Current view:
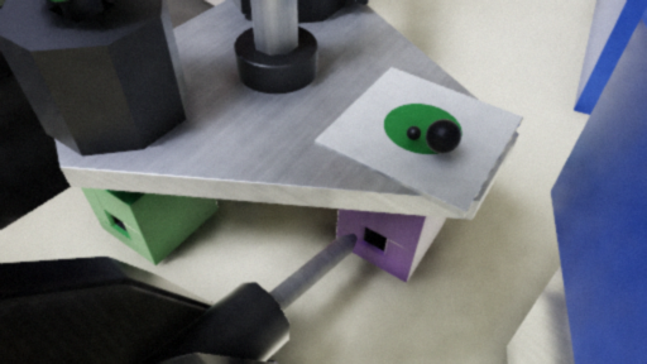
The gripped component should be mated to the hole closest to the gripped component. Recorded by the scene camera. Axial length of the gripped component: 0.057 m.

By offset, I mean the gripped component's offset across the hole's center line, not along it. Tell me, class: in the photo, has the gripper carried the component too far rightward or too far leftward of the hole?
It has carried it too far leftward.
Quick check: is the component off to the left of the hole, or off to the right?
It's off to the left.
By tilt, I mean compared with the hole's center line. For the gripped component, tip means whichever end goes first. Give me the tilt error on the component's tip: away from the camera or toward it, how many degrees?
Away from the camera, 4°
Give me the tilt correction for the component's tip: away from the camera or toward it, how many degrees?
Toward the camera, 4°
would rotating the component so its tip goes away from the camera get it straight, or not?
no
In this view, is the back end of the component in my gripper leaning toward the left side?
Yes
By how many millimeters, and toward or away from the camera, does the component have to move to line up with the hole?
2.0 mm away from the camera.
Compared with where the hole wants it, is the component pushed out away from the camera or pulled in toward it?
Pulled in
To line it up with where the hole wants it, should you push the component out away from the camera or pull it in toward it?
Push out
